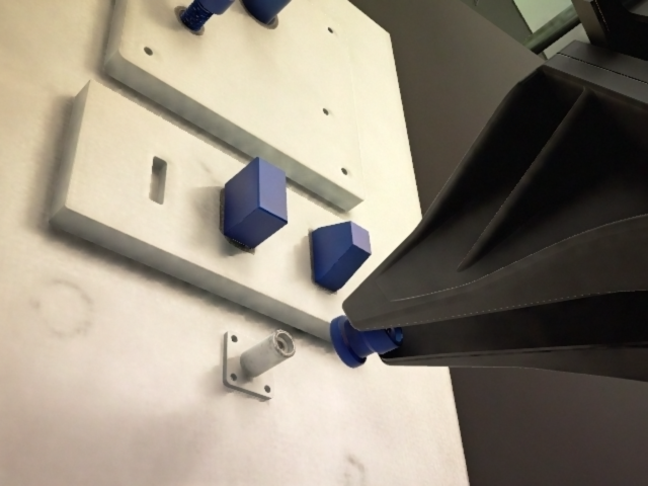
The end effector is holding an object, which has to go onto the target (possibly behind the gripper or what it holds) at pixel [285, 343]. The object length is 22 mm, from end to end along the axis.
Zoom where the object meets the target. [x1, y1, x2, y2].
[230, 300, 400, 470]
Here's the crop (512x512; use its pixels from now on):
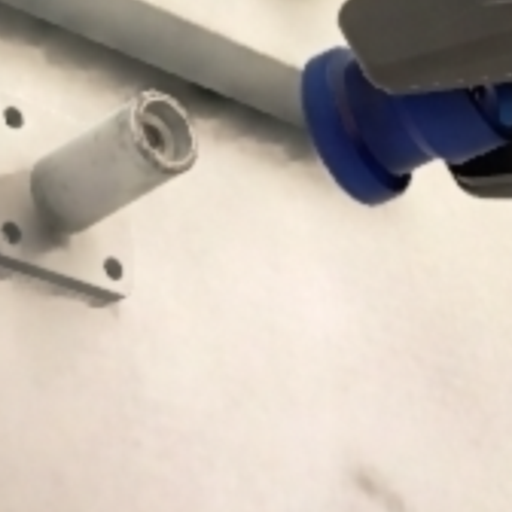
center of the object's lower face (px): (341, 132)
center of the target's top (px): (167, 130)
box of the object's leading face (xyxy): [297, 58, 383, 208]
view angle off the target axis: 49°
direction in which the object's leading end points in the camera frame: [-0.84, 0.43, 0.34]
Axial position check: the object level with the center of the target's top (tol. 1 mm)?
no
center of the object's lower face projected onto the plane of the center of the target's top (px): (215, 204)
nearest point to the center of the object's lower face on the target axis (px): (289, 55)
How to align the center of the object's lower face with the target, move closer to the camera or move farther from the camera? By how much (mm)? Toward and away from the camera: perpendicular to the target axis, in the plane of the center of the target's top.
0.7 mm closer
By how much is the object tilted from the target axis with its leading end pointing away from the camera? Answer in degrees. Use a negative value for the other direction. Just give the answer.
-15
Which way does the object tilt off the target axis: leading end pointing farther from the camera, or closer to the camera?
closer
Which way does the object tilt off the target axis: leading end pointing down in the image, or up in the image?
up
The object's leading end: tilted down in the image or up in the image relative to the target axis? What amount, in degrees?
5° up
